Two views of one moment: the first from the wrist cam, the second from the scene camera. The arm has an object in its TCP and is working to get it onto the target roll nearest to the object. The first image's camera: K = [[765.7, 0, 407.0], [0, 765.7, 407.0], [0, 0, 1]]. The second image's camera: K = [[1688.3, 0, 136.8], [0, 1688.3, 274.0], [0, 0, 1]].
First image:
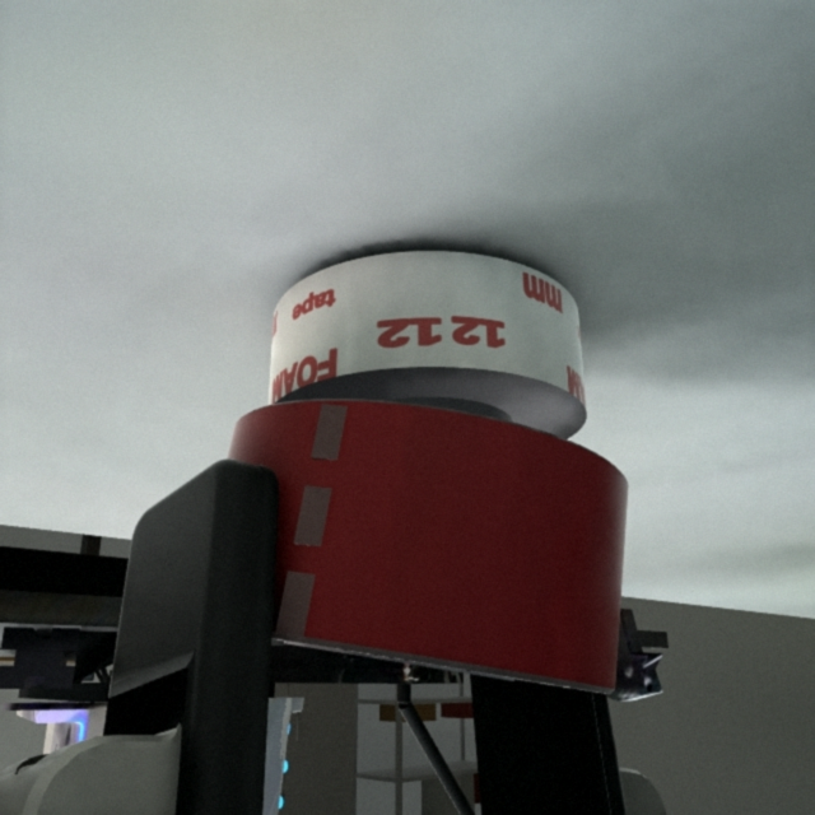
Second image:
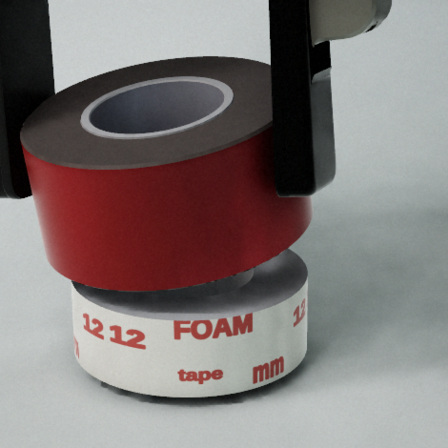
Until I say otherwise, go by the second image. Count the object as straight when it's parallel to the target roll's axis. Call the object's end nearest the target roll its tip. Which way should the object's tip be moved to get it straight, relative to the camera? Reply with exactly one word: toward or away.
toward
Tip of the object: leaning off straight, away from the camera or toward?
Away
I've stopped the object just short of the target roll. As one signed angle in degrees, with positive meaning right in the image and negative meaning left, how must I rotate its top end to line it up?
8°
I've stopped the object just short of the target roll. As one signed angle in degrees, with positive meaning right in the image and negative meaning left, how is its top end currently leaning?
-8°
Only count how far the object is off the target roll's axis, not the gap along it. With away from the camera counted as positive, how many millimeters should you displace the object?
-5 mm
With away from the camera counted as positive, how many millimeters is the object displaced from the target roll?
5 mm
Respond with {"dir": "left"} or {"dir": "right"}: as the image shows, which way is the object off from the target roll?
{"dir": "left"}
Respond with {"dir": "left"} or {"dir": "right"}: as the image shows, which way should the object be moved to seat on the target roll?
{"dir": "right"}
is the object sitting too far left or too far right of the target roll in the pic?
too far left
